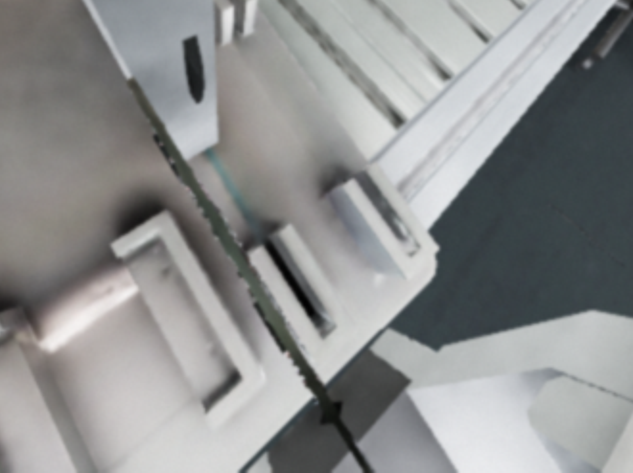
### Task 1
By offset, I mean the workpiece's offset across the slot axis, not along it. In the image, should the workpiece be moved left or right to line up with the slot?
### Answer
Right
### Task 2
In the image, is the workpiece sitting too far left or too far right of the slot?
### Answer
Left
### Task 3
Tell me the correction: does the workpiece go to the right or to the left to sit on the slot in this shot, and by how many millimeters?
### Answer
To the right, 12 millimeters
